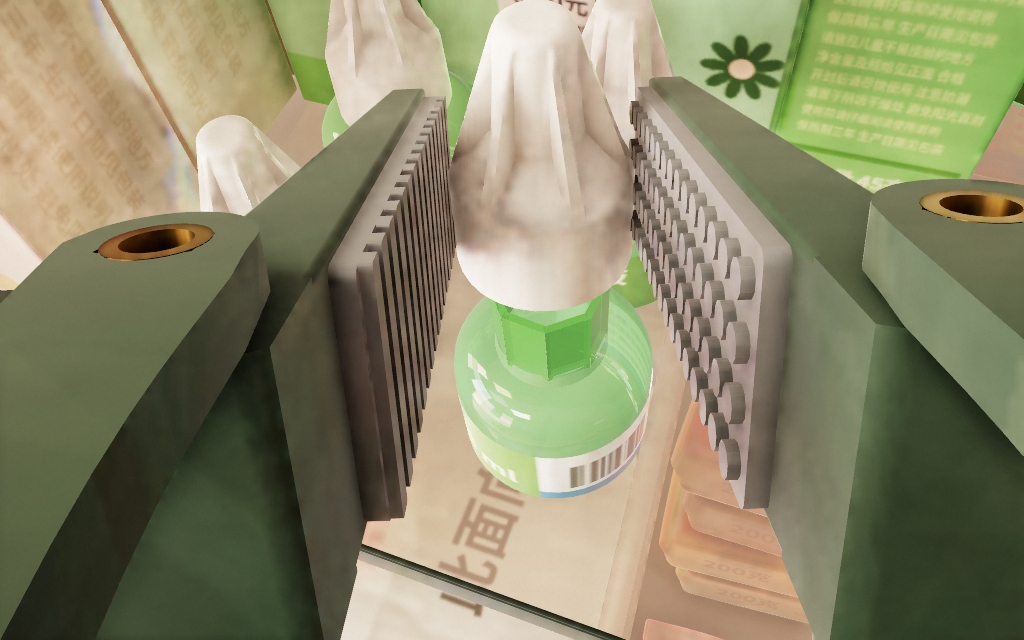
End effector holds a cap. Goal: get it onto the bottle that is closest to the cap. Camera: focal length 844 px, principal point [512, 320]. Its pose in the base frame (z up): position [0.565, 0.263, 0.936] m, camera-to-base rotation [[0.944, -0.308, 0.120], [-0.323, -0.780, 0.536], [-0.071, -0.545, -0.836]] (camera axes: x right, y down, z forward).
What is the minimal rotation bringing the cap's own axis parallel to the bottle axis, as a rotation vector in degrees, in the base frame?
[4, -2, 0]
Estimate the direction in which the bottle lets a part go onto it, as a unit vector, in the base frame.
[0.00, 0.00, -1.00]
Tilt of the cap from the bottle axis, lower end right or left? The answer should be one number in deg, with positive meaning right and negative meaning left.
-1
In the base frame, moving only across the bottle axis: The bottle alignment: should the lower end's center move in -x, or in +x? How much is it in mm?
1.8 mm +x
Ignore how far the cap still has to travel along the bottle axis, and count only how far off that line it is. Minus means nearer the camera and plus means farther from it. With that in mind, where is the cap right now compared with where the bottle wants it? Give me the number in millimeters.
-5.4 mm
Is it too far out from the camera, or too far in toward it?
Too far in toward the camera, 5.4 mm.
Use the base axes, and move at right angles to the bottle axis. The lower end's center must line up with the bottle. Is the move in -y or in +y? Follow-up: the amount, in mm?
5.1 mm +y
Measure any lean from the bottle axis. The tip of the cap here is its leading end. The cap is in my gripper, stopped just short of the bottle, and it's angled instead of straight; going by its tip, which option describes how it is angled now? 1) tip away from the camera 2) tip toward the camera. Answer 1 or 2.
2
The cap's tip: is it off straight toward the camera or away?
Toward, by 5°.
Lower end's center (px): [544, 244]
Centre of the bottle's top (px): [547, 281]
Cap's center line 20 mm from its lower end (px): [539, 143]
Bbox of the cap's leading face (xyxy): [457, 183, 632, 312]
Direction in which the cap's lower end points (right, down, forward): [0.06, 0.61, 0.79]
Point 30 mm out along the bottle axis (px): [540, 161]
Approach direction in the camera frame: [0.07, 0.54, 0.84]
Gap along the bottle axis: 17.3 mm
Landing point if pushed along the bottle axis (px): [548, 306]
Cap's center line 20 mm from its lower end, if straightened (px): [538, 152]
